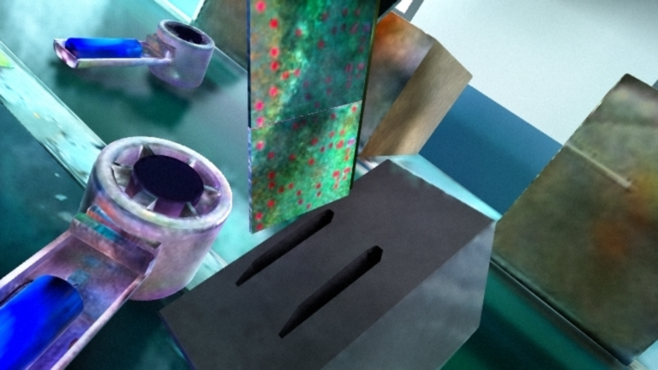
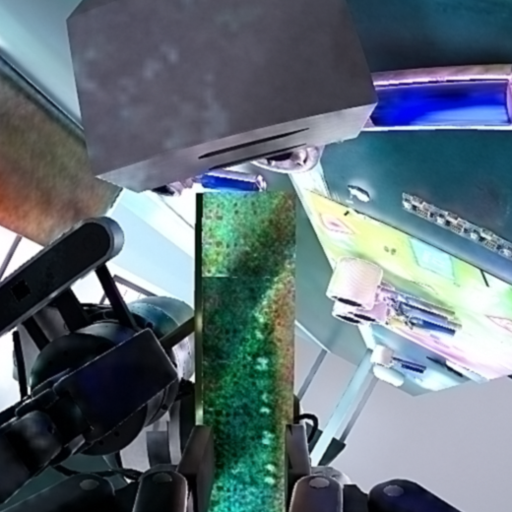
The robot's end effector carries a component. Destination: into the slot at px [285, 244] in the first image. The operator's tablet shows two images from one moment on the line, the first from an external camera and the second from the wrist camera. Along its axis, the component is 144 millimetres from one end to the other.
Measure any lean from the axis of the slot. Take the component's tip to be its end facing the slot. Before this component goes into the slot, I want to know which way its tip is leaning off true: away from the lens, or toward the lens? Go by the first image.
Toward the lens

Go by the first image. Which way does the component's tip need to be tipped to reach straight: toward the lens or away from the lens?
Away from the lens, by 4°.

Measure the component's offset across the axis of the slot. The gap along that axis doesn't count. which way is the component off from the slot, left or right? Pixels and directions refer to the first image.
right

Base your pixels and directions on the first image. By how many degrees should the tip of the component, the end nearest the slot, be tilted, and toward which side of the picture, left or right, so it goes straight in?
14° to the right

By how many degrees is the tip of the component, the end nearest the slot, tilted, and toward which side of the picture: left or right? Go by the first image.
14° to the left

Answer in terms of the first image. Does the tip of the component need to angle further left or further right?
Further right
